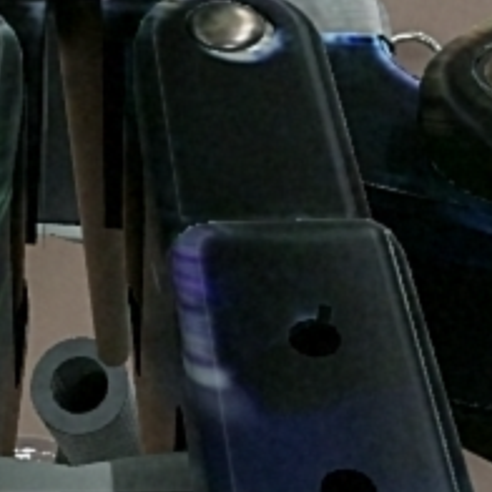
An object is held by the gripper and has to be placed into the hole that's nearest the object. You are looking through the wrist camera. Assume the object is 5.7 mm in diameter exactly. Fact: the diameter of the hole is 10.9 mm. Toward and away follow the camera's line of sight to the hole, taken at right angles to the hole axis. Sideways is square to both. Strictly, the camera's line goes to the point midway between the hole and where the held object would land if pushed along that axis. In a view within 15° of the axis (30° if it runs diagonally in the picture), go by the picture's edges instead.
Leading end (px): (113, 350)
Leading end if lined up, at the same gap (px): (56, 343)
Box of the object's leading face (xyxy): [96, 333, 130, 367]
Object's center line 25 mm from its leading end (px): (111, 326)
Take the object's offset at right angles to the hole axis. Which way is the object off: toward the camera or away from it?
Toward the camera, 5.7 mm.
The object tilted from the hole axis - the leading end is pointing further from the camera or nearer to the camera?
Further
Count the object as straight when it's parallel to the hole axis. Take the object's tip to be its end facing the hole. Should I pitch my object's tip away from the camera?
No.
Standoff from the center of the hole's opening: 29.9 mm
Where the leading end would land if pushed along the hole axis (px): (131, 391)
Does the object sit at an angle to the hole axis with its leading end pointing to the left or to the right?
Left
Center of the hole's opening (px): (79, 384)
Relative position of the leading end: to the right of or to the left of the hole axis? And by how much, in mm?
8.1 mm right
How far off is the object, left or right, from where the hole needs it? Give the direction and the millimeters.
8.1 mm right
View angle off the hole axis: 16°
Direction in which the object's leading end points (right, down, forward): [-0.02, 0.31, 0.95]
